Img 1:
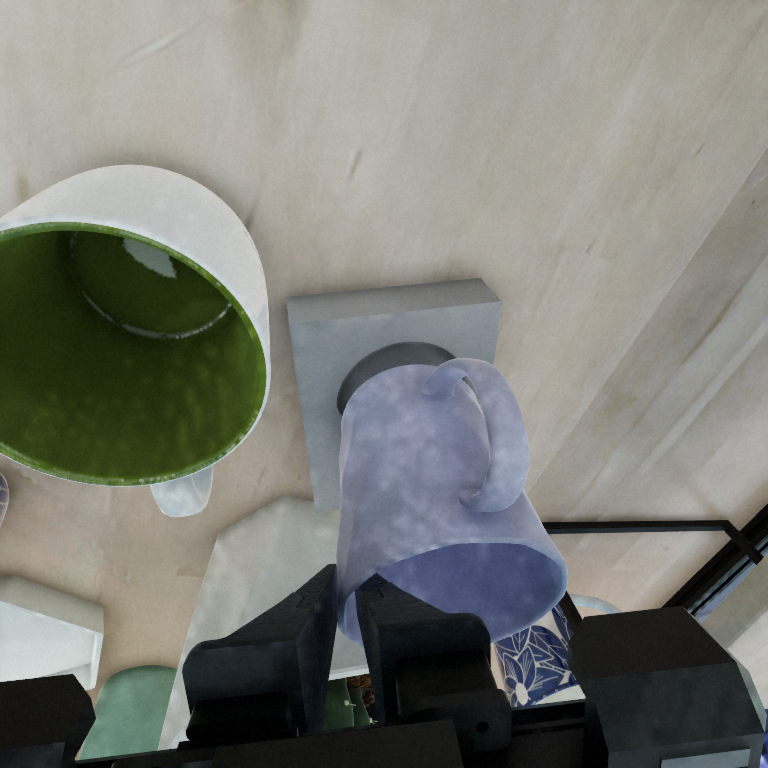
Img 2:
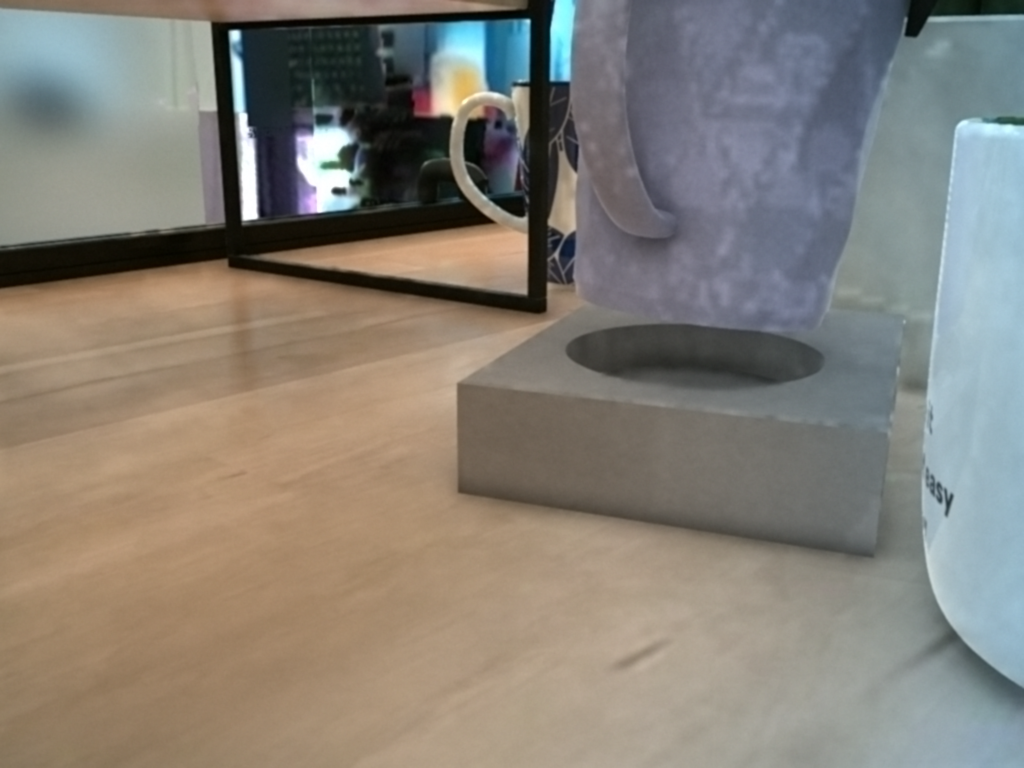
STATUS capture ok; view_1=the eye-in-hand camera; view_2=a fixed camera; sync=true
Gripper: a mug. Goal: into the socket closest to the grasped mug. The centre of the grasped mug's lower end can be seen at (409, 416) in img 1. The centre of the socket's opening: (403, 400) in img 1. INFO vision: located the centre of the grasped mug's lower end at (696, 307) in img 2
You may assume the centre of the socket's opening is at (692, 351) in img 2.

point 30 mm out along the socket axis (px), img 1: (417, 436)
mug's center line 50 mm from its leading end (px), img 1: (427, 494)
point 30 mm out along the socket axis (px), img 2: (698, 246)
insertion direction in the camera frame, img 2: [0.00, 0.96, 0.28]
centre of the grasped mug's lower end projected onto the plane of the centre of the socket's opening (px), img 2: (694, 351)
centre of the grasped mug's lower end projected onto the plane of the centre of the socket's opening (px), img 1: (403, 401)
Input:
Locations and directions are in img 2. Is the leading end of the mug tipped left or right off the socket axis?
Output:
left
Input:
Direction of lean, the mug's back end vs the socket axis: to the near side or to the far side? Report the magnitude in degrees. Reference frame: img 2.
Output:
far side, 4 degrees
